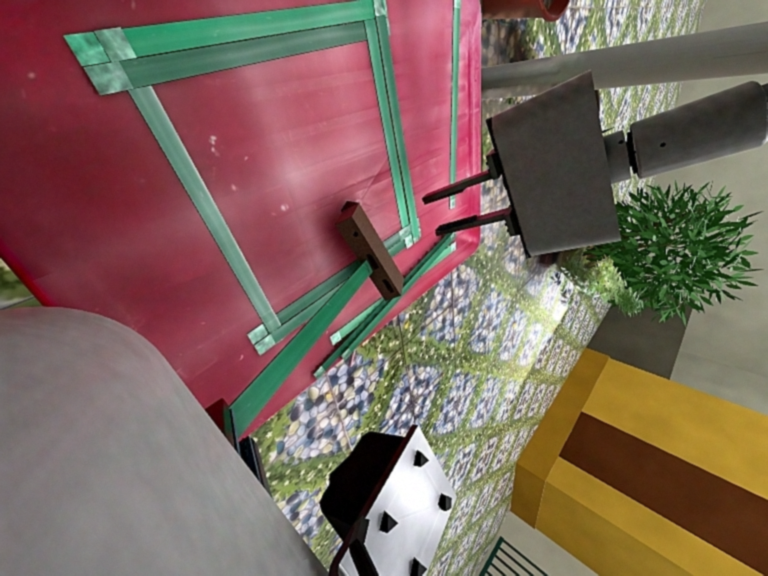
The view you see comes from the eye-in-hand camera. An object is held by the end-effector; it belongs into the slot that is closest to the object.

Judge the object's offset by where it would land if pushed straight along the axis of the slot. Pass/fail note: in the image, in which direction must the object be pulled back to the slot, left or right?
Right
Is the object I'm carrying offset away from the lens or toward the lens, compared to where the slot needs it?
It's offset away from the lens.
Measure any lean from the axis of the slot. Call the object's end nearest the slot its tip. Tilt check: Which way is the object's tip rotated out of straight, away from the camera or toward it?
The tip is rotated 9.5° away from the camera.
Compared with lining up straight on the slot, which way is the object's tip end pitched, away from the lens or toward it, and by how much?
Away from the lens, 9.5°
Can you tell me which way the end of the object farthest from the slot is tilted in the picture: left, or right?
Left
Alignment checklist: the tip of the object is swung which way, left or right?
right
